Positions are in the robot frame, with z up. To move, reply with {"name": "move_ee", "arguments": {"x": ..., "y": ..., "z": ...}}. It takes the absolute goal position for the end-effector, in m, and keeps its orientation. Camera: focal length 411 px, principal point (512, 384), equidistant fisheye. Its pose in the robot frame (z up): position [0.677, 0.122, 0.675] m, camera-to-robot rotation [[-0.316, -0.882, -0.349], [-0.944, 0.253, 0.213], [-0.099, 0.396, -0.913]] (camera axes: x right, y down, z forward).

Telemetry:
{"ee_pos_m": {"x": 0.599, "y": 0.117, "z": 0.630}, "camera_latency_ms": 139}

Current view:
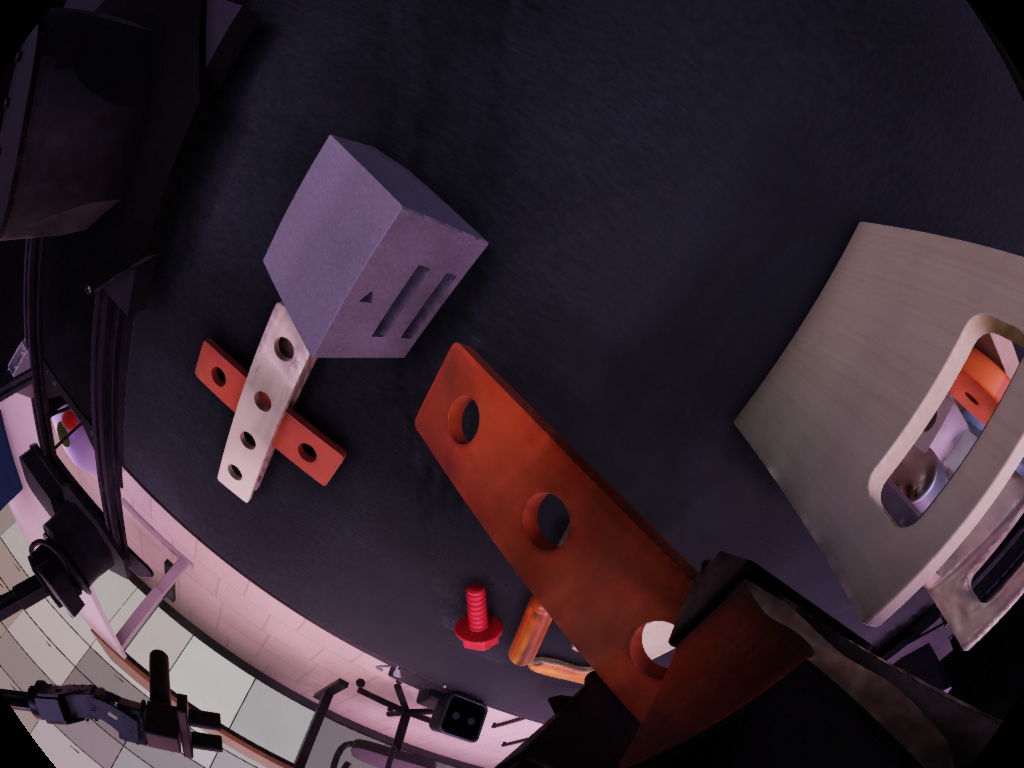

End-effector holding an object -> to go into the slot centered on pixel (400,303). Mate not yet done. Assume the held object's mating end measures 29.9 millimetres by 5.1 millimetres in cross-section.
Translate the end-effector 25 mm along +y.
{"name": "move_ee", "arguments": {"x": 0.599, "y": 0.142, "z": 0.630}}
